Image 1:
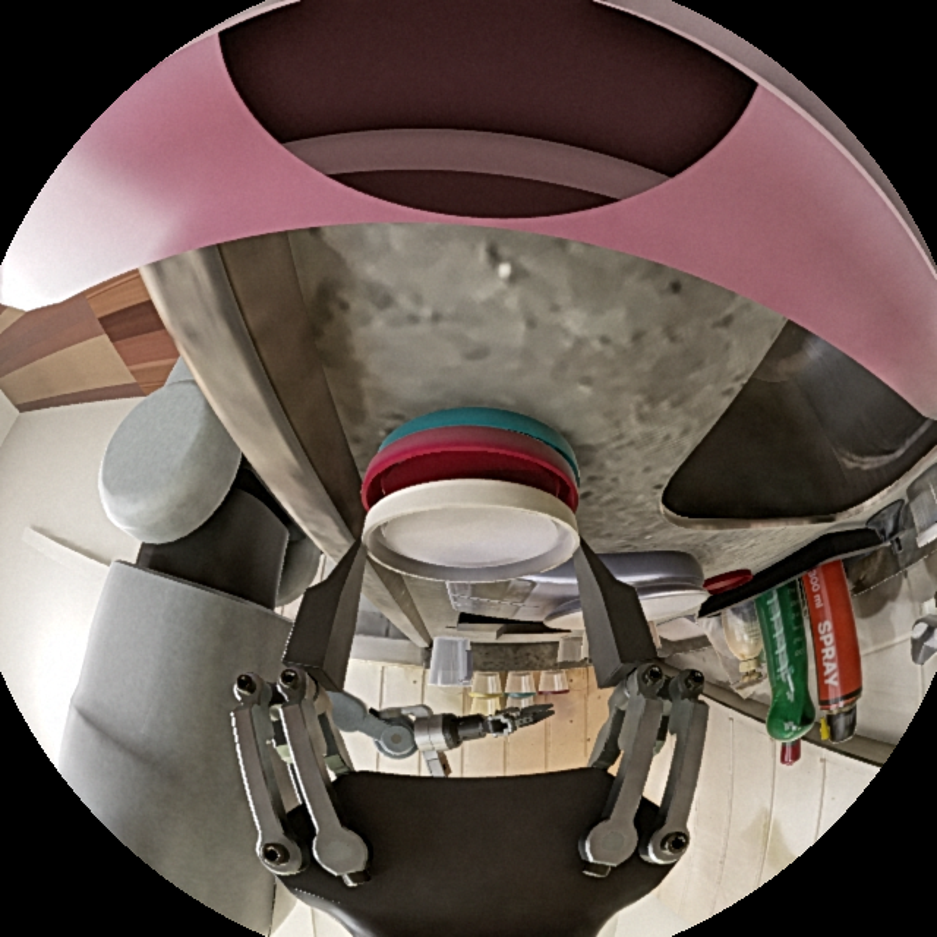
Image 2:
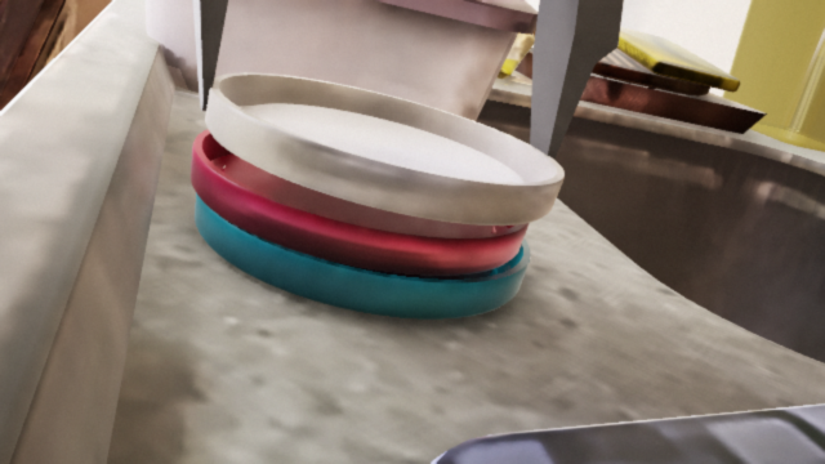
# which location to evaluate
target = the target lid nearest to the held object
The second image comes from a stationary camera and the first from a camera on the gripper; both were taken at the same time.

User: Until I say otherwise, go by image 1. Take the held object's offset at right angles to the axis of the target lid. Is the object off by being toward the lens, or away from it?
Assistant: Away from the lens, 7.6 mm.
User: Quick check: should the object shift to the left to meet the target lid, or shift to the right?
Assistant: It should shift to the left.
